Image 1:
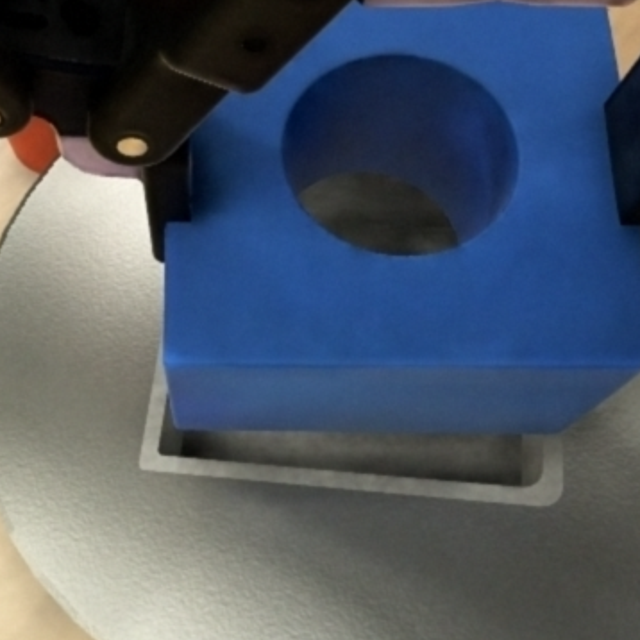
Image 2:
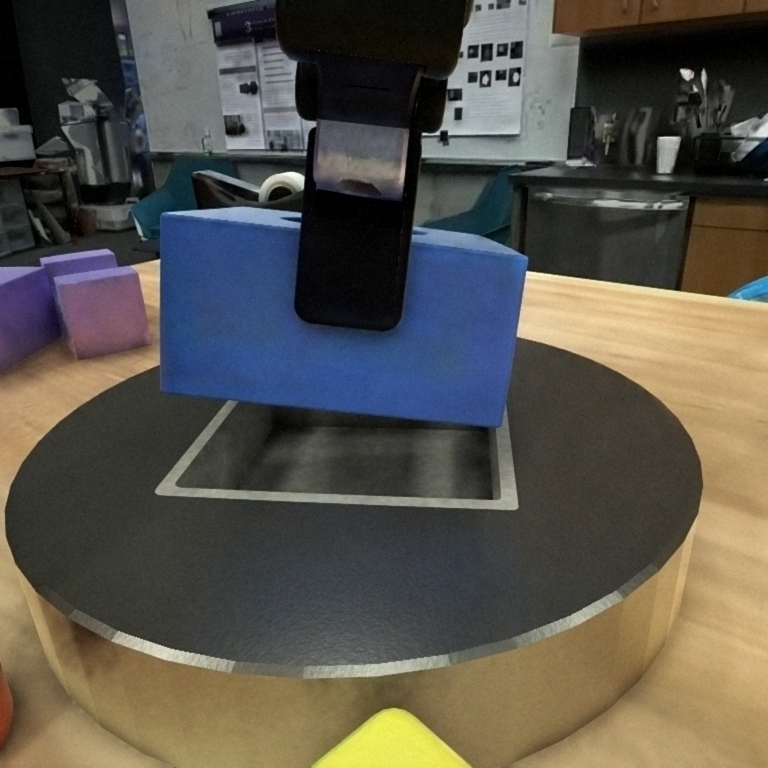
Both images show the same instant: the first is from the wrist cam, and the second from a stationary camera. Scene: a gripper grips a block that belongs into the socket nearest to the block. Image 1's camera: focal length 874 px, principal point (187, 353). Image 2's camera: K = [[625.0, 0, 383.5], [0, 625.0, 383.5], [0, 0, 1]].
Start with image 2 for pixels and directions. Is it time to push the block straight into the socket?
Not yet. Tilt the block's back end 9° left and 6° to the near side, pivoting on its leading end. Roll it 7° clockwise, as seen from its back end. Shift the block 3.3 mm right and 1.9 mm to the near side. Then guide it straight in.

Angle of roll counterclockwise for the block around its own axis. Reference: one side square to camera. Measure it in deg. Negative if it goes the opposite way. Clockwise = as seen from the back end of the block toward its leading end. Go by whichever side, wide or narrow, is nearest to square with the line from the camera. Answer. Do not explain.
-3
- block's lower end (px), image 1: (363, 252)
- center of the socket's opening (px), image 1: (354, 305)
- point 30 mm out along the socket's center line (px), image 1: (357, 224)
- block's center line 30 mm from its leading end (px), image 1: (390, 176)
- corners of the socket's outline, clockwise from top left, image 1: (206, 164), (535, 170), (546, 489), (156, 455)
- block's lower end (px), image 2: (342, 366)
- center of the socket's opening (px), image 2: (357, 418)
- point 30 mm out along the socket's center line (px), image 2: (351, 316)
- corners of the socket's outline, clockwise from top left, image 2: (266, 366), (490, 369), (502, 500), (170, 487)
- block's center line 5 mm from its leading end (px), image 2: (343, 349)
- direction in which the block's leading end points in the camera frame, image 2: [-0.11, 0.95, 0.29]
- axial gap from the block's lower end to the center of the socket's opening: 15.3 mm
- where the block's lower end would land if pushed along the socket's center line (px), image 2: (345, 416)
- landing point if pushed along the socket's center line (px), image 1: (361, 291)
